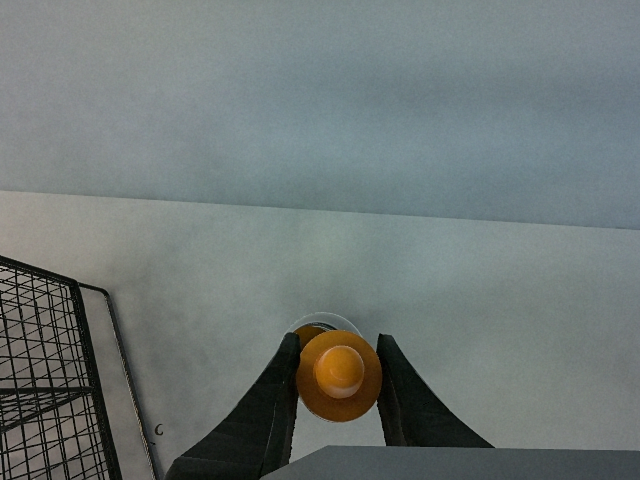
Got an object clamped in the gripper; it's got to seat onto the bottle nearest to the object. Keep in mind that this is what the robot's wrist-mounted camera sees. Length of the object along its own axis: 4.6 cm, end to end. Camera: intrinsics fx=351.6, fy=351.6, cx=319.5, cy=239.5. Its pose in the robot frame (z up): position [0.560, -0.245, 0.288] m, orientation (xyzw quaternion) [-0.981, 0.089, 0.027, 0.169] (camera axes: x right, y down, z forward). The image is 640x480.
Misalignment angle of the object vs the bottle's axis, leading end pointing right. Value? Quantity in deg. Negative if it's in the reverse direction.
-5
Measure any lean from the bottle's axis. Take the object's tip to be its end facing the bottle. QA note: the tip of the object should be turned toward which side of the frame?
Right
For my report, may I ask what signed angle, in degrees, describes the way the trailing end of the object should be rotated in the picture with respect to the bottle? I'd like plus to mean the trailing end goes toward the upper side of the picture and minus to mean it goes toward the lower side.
-6°
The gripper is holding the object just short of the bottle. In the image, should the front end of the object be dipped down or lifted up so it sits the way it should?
up
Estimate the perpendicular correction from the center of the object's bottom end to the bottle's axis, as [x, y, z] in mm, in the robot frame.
[-10.3, 9.7, 0.0]
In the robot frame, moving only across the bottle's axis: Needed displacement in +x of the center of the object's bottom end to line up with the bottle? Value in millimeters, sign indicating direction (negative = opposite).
-10.3
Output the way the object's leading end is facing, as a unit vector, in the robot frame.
[-0.10, -0.08, -0.99]
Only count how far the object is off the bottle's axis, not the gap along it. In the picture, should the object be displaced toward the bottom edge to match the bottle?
No
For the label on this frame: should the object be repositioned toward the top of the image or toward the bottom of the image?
Top
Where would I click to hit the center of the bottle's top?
[309, 356]
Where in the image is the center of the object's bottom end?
[336, 377]
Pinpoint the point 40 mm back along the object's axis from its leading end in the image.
[343, 368]
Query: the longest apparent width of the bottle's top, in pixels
63 px
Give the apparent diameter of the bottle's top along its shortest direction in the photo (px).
59 px
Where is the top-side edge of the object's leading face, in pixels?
[336, 336]
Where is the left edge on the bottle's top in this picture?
[279, 356]
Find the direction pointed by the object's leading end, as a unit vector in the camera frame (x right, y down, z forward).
[0.00, 0.42, 0.91]
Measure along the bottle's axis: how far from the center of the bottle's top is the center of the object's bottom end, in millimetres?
Unclear when looking along the axis: probably 0 to 17 mm. A look from the side would settle it.
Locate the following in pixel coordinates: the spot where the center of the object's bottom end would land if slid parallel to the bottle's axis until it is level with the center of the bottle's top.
[337, 376]
